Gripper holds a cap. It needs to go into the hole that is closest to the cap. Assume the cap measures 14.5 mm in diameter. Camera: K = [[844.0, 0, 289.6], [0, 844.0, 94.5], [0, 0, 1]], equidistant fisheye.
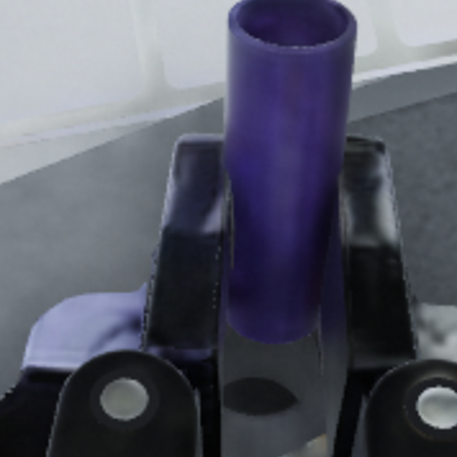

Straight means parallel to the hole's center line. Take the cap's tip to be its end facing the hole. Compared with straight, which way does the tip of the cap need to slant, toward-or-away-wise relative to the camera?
Away from the camera
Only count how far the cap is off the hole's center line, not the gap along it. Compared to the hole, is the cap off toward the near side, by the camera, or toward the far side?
Toward the far side, 6.9 mm.
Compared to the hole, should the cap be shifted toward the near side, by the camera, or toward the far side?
Toward the near side, 6.9 mm.
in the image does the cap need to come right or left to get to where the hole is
left
